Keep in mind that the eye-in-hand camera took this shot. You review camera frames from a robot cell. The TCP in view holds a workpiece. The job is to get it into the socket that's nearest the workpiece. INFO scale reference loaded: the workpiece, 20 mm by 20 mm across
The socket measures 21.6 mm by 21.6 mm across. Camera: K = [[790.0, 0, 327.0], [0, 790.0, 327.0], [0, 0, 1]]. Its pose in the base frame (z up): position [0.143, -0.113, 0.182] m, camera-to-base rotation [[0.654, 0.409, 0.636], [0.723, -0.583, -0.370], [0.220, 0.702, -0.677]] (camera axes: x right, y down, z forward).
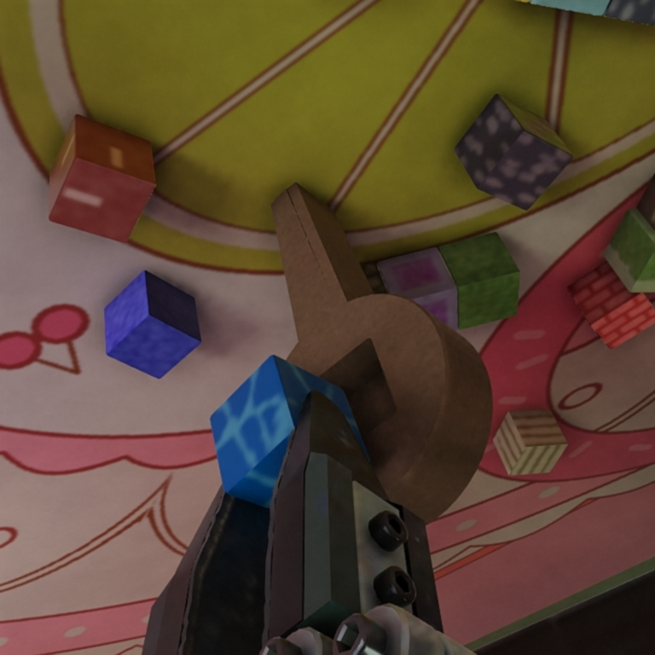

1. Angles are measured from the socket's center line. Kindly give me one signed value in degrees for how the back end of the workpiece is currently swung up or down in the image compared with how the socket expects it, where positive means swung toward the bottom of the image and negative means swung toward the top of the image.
+2°

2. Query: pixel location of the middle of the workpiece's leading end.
(324, 454)

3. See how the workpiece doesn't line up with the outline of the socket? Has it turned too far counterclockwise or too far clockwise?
counterclockwise

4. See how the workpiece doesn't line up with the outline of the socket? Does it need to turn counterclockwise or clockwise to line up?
clockwise

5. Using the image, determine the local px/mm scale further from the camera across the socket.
3.2

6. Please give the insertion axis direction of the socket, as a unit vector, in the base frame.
[1.00, 0.00, 0.00]

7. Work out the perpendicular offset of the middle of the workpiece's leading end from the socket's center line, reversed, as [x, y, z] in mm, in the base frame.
[0.0, 3.8, -15.4]

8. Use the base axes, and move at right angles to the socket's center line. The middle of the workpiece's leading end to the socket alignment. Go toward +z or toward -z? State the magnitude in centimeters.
-z, 1.54 cm

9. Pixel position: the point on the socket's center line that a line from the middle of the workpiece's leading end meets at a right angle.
(321, 386)

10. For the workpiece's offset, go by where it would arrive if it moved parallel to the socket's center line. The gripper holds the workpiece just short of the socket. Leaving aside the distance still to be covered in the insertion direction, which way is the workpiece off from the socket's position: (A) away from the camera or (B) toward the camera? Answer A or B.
B

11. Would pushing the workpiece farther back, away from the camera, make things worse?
No

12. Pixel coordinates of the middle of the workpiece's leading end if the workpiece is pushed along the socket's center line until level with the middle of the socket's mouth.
(350, 467)

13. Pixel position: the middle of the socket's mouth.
(346, 400)

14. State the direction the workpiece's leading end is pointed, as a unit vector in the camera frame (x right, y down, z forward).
[0.70, 0.40, 0.59]

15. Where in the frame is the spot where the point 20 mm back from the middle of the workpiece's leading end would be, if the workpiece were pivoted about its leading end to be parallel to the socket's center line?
(252, 421)

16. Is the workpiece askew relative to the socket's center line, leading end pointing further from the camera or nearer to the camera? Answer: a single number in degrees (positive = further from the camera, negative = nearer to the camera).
-4

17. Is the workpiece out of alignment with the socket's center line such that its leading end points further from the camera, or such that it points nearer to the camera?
nearer

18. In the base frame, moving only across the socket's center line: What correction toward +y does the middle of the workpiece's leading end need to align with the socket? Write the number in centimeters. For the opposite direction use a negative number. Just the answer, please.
0.38
